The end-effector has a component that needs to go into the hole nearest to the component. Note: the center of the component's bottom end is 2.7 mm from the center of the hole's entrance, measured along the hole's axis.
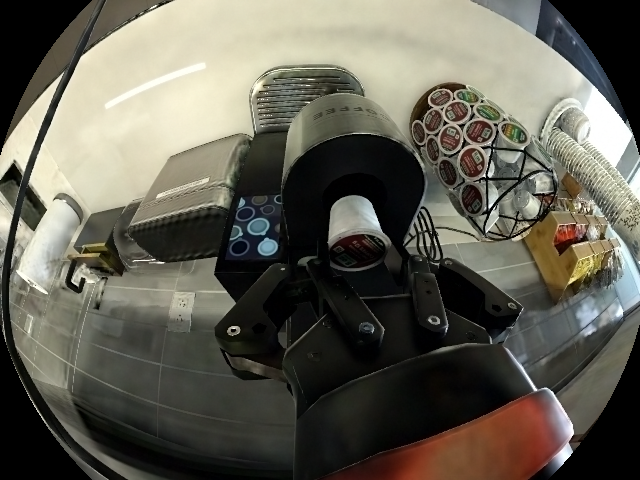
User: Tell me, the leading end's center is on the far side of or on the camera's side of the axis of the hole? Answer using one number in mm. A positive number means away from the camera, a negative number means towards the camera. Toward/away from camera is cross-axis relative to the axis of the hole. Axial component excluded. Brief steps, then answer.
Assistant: Leading end at (351, 210), hole at (355, 199)
Gap along the axis ≈ 2.7 mm
Pushed straight in, it lands at (351, 208)
Its miss has a component of 7.5 px away from the camera
Scale that way ≈ 0.83 px/mm
Offset = 7.5 / 0.83 = 9.0 mm
Answer: 9.0
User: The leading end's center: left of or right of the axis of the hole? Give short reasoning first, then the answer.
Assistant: Leading end at (351, 210), hole at (355, 199)
Gap along the axis ≈ 2.7 mm
Pushed straight in, it lands at (351, 208)
Its miss has a component of 5.7 px left
Scale that way ≈ 1.18 px/mm
Offset = 5.7 / 1.18 = 4.8 mm
Answer: left
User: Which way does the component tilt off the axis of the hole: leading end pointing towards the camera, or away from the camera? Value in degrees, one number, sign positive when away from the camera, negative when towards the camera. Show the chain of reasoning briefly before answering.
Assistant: Leading end at (351, 210)
30 mm back along its center line: (355, 237)
If it were straight, that would be at (356, 238)
The difference has a component of 1.5 px towards the camera
At about 0.77 px/mm, that's 1.5 / 0.77 = 1.9 mm
Its rear end leans asin(1.9 / 30) = 4° that way, so its leading end points away from the camera
Answer: 4
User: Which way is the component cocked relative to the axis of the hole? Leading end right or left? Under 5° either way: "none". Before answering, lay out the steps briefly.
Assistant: Leading end at (351, 210)
30 mm back along its center line: (355, 237)
If it were straight, that would be at (356, 238)
The difference has a component of 1.3 px left
At about 1.3 px/mm, that's 1.3 / 1.3 = 1.0 mm
Its rear end leans asin(1.0 / 30) = 2° that way, so its leading end points right
Answer: none
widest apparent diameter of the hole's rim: 67 px
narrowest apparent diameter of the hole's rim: 48 px
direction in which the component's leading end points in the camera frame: [0.00, -0.77, 0.64]
